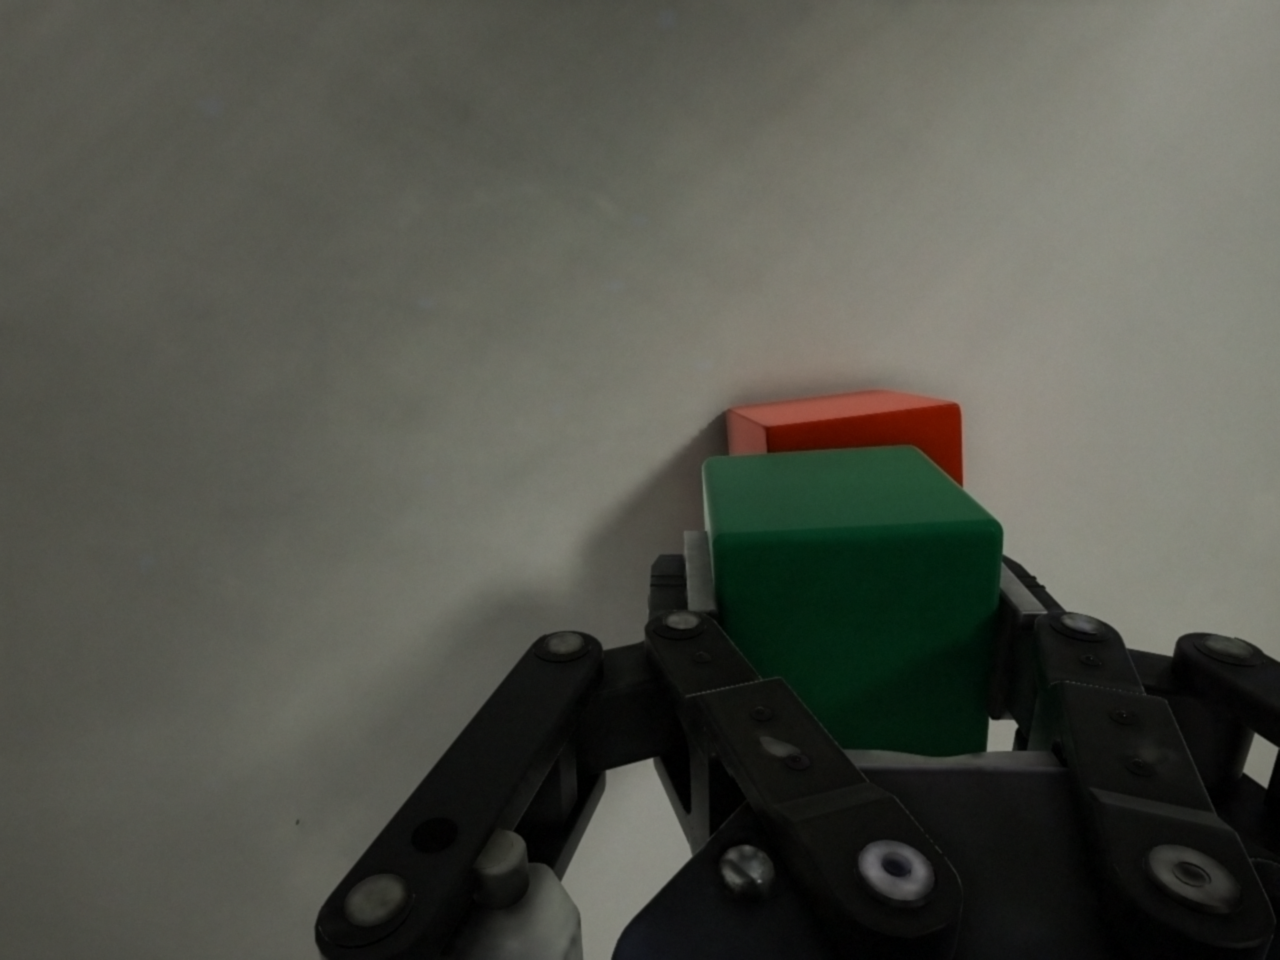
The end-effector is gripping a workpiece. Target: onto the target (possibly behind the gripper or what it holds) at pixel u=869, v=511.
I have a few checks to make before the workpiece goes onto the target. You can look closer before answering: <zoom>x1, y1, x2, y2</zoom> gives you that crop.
<zoom>510, 210, 1140, 840</zoom>
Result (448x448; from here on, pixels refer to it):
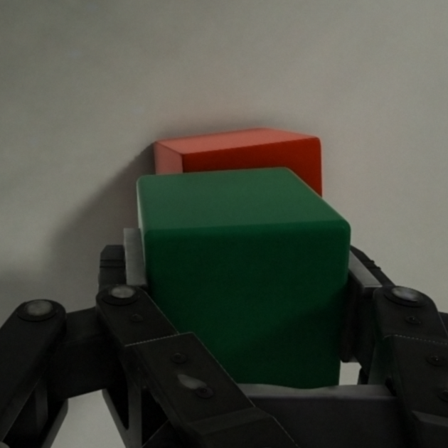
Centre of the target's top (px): (255, 214)
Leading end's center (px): (212, 241)
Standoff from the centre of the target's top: 6.0 mm
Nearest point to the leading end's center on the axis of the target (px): (262, 218)
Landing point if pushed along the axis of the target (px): (207, 236)
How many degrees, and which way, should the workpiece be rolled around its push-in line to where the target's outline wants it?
2° counterclockwise.
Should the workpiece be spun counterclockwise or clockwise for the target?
Counterclockwise
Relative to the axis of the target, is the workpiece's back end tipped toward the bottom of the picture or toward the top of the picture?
Down
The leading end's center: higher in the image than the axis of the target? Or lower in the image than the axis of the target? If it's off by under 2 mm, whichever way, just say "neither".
Lower
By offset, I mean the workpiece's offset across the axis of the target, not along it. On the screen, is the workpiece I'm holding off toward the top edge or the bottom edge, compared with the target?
bottom
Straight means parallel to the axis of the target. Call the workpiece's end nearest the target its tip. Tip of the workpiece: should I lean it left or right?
Left.
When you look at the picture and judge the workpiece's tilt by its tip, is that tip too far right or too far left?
The tip is too far right.
